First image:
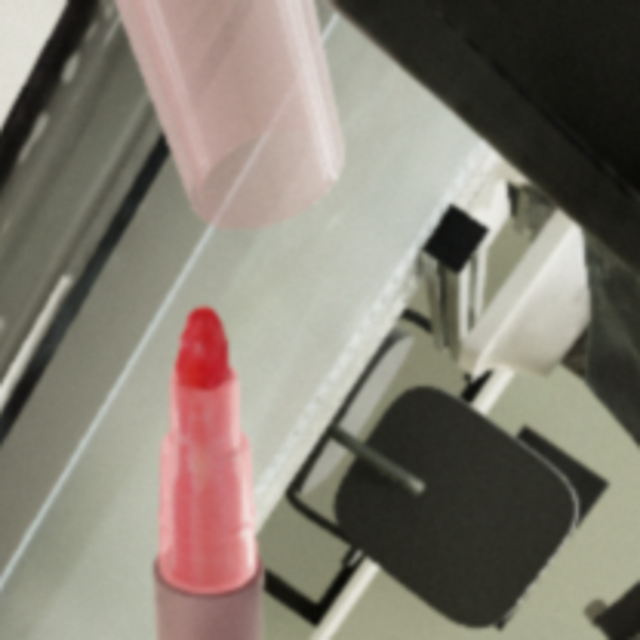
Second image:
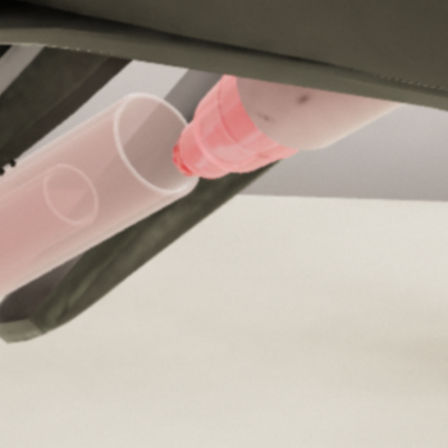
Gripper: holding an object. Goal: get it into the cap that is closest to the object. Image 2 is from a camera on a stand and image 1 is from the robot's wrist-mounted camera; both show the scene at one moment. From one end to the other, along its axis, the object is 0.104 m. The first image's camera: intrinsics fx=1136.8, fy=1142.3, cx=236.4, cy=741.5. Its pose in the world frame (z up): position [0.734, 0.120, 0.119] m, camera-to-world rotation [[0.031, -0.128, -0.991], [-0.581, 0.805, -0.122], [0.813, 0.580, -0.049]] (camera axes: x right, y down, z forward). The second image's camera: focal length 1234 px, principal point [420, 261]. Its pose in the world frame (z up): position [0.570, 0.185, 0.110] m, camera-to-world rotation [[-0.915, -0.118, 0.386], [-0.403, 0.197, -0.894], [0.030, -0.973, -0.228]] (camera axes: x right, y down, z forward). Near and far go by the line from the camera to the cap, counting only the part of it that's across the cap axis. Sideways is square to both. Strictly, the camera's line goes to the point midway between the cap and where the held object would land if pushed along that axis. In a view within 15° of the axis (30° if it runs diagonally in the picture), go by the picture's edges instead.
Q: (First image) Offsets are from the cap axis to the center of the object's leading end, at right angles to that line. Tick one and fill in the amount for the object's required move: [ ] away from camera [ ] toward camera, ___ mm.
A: Away from camera, 0.9 mm
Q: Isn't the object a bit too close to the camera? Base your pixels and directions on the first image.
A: Yes
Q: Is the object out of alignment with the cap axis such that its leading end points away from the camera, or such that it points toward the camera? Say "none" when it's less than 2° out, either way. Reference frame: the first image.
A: Away
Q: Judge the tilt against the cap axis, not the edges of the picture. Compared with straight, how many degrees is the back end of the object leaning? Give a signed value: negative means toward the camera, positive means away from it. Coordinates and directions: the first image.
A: -14°
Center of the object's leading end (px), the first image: [204, 308]
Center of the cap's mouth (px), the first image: [266, 175]
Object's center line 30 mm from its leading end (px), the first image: [209, 596]
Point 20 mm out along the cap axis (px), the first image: [322, 367]
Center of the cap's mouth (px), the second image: [158, 144]
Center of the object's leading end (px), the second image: [183, 162]
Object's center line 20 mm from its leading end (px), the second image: [263, 105]
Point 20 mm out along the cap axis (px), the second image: [286, 70]
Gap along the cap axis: 8.5 mm
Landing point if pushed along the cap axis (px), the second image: [130, 192]
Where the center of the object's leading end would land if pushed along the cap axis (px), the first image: [171, 222]
